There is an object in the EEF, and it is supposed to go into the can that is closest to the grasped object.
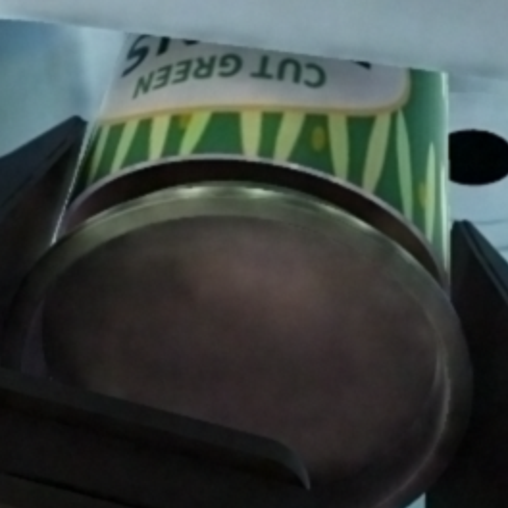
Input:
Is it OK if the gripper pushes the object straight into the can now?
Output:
Not yet. Tilt the object's tail end 2° left and 16° away from the camera, pivoting on its leading end. Shift the object 1.1 mm away from the camera. Then slide it straight in.
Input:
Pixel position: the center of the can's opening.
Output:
(248, 286)
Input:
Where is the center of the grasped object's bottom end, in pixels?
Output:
(238, 342)
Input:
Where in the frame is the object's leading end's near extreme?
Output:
(262, 181)
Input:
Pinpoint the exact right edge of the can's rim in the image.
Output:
(439, 320)
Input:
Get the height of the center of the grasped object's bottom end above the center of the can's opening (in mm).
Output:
10.3
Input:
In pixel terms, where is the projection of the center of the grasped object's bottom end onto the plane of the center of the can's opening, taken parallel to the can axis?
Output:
(248, 281)
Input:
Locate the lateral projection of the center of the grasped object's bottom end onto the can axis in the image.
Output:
(238, 346)
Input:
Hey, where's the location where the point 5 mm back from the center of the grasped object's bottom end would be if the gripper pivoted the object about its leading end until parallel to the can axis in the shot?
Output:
(232, 374)
